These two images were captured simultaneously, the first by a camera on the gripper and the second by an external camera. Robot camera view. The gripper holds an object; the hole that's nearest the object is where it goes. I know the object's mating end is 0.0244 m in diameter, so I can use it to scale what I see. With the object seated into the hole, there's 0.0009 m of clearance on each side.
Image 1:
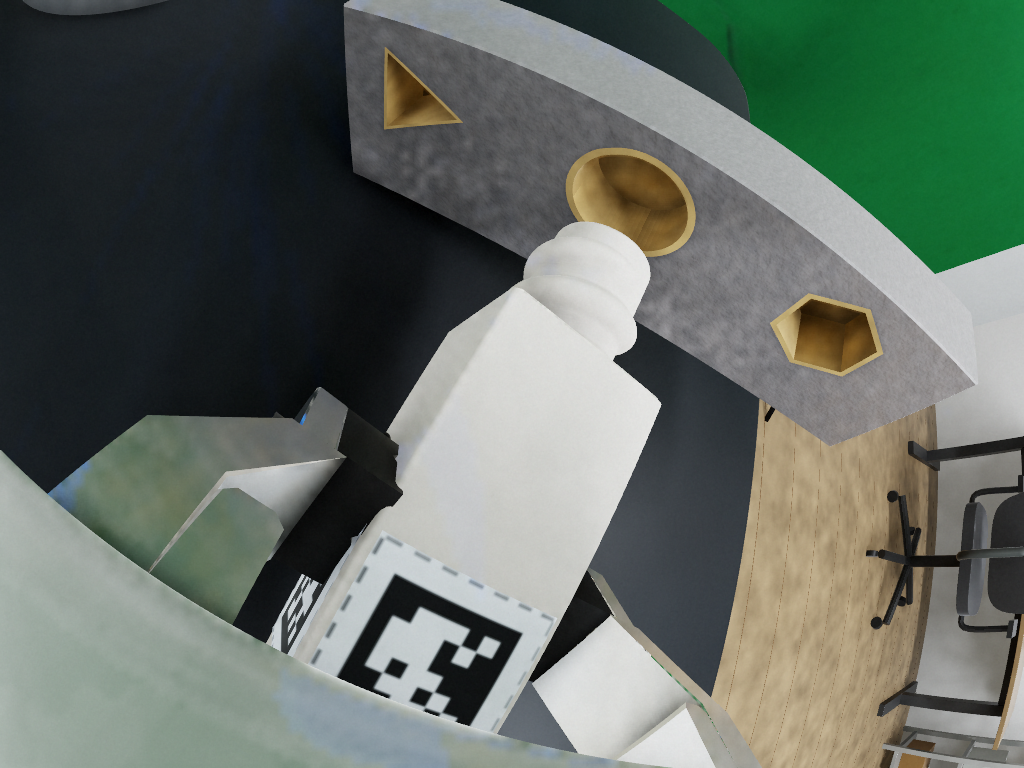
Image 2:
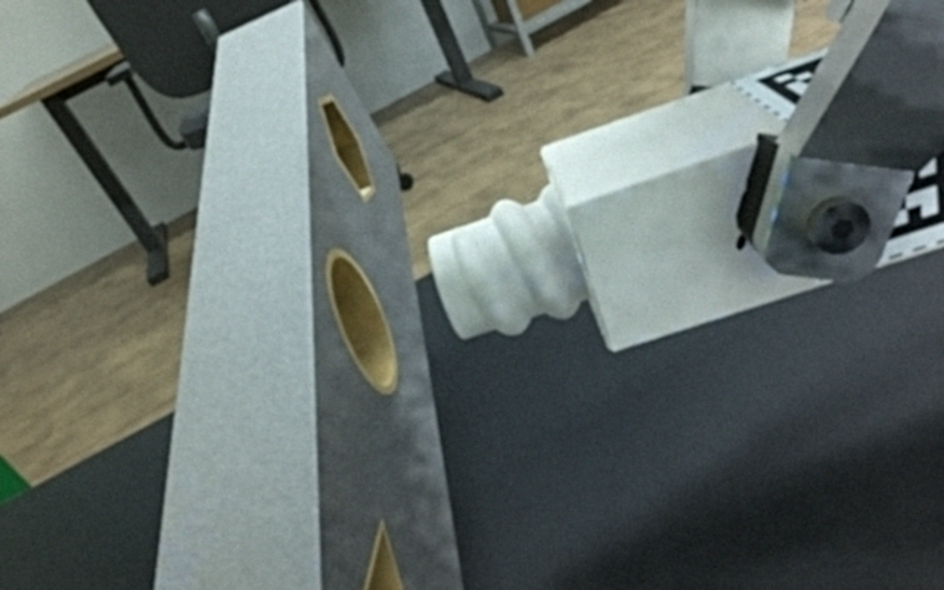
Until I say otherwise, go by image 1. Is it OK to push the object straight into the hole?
Not yet. Tilt the object's tail end 4° toward the camera, pivoting on its leading end. Then guide it straight in.
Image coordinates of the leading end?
[602, 258]
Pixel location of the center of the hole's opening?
[628, 205]
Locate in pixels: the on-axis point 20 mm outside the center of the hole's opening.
[595, 267]
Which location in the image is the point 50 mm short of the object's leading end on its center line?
[476, 491]
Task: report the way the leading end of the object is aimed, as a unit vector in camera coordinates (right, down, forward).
[0.46, -0.82, 0.33]
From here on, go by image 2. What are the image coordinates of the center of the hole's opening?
[363, 320]
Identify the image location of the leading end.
[445, 289]
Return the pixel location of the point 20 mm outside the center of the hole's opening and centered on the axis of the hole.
[460, 283]
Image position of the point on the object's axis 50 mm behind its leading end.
[705, 202]
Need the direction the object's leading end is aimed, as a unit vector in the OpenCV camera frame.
[-0.94, 0.31, 0.10]
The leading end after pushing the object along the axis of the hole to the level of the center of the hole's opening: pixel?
[364, 320]
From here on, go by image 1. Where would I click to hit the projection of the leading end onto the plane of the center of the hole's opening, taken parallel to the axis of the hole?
[629, 207]
